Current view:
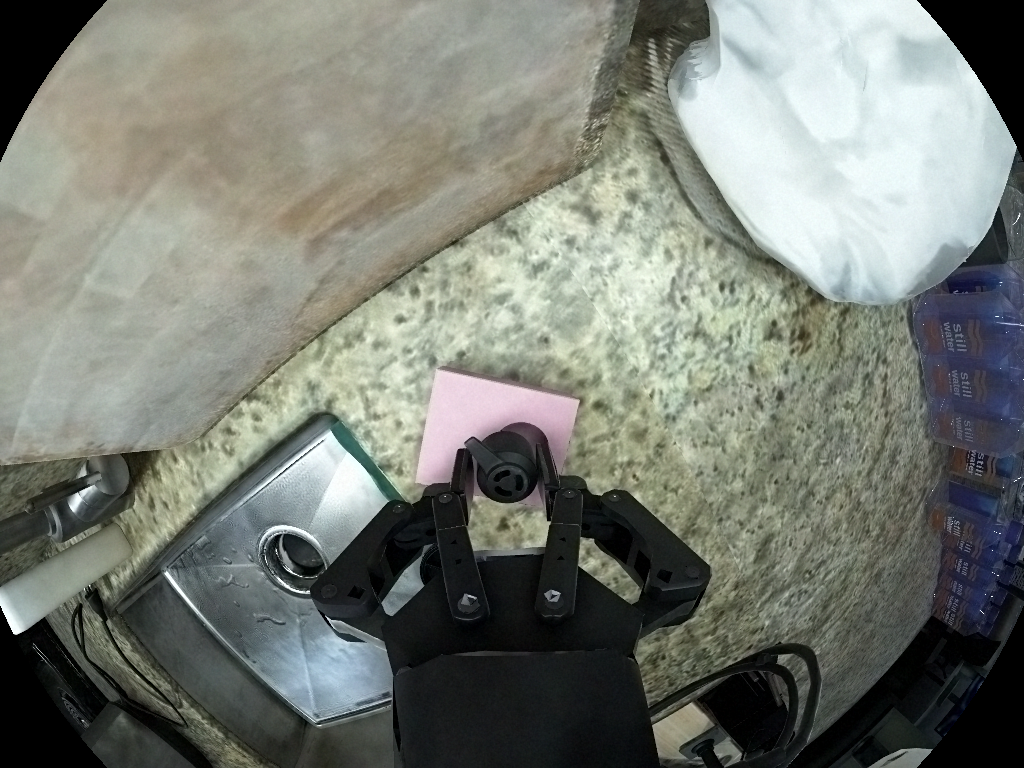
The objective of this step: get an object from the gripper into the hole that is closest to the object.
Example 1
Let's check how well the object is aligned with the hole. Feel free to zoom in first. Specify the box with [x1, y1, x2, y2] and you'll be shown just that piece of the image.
[420, 370, 600, 550]
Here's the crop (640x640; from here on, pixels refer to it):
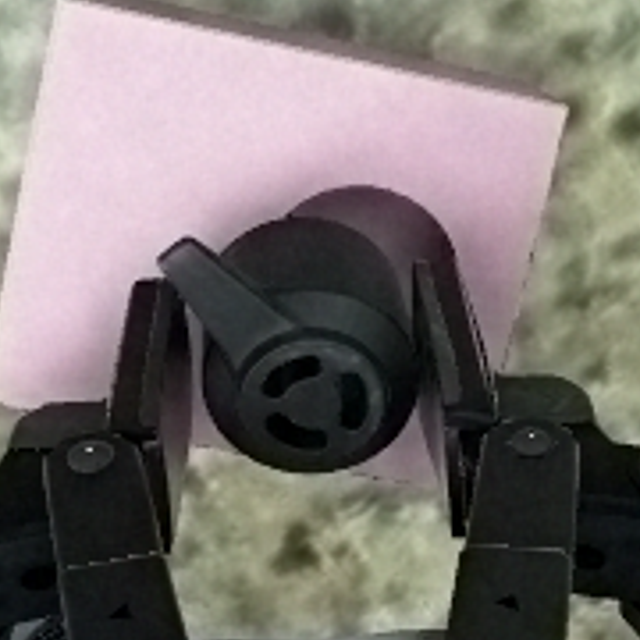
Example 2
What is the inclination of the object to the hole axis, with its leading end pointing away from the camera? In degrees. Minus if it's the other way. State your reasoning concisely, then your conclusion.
Leading end at (302, 306)
30 mm back along its center line: (316, 398)
If it were straight, that would be at (315, 368)
The difference has a component of 30.1 px away from the camera
At about 6.9 px/mm, that's 30.1 / 6.9 = 4.4 mm
Its back end leans asin(4.4 / 30) = 8° that way, so its leading end points toward the camera
Answer: -8
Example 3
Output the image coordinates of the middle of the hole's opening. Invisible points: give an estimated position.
(359, 281)
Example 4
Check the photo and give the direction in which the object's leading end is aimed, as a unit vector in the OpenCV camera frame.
[-0.08, -0.25, 0.97]
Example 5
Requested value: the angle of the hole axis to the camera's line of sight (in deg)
16°
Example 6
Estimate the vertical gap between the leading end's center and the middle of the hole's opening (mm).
5.7 mm
